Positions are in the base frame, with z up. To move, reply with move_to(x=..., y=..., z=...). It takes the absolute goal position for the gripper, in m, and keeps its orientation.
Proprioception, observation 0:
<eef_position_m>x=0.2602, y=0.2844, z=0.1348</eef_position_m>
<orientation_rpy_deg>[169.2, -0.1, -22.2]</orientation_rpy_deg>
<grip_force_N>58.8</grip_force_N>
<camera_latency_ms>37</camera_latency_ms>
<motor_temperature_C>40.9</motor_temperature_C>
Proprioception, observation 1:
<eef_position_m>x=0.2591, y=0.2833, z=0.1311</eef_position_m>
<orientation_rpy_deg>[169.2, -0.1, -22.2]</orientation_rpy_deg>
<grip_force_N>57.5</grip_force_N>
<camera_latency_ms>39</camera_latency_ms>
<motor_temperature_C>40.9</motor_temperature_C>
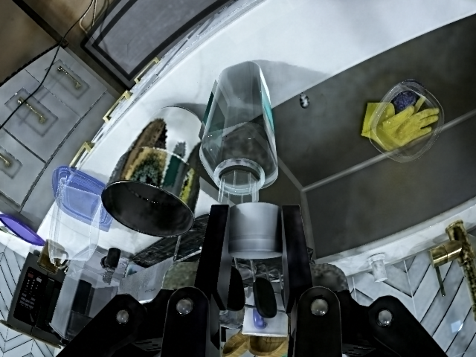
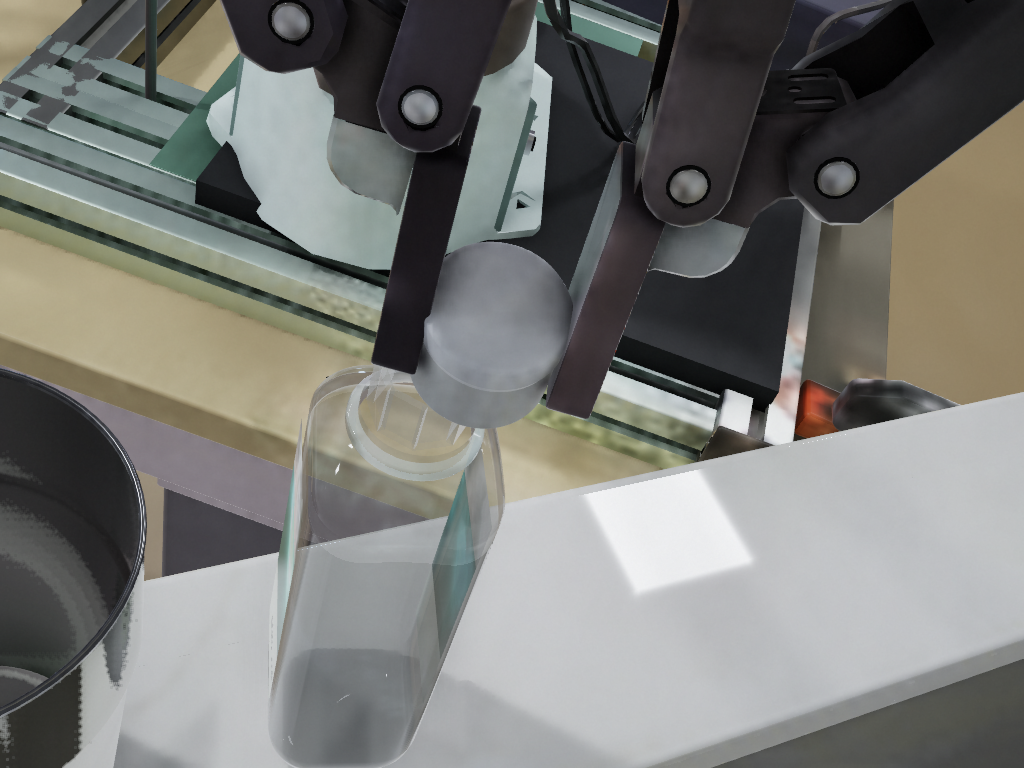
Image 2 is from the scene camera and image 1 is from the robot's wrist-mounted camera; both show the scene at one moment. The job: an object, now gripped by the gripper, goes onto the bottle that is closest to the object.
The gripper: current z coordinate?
0.1311 m
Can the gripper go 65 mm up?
move_to(x=0.2591, y=0.2833, z=0.1961)
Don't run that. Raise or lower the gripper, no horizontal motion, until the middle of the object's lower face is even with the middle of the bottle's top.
move_to(x=0.2591, y=0.2833, z=0.1262)
